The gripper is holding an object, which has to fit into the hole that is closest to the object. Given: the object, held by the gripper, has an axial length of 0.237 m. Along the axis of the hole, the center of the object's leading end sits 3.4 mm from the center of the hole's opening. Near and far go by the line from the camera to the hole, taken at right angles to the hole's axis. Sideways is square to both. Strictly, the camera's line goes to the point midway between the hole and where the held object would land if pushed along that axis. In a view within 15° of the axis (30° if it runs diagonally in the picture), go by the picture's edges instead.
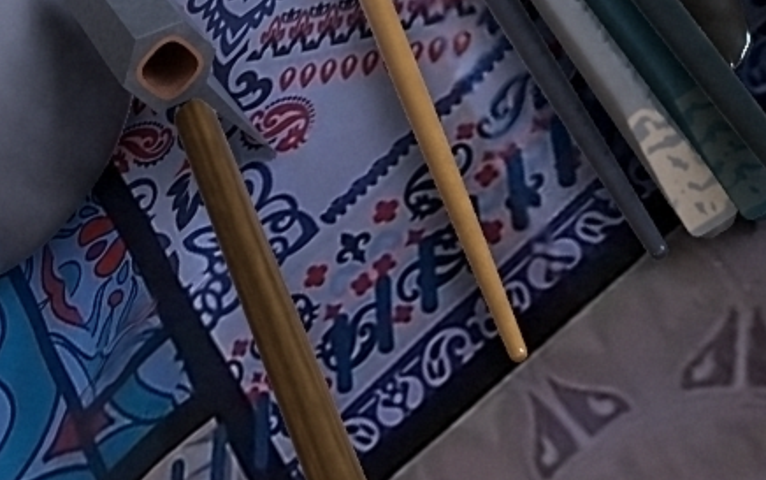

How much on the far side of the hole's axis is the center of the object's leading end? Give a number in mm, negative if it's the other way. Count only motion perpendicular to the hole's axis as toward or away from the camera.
+9.0
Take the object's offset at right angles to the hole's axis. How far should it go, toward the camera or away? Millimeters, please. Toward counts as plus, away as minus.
+9.0 mm
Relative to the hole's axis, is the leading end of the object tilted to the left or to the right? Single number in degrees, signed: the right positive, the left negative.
+9
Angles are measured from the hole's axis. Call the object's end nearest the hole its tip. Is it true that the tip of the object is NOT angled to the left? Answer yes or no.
yes
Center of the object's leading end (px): (193, 114)
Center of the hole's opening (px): (170, 68)
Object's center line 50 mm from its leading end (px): (264, 295)
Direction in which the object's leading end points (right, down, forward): [-0.30, -0.67, 0.68]
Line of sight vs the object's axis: 36°
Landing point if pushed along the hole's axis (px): (187, 105)
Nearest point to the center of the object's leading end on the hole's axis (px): (177, 77)
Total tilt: 9°
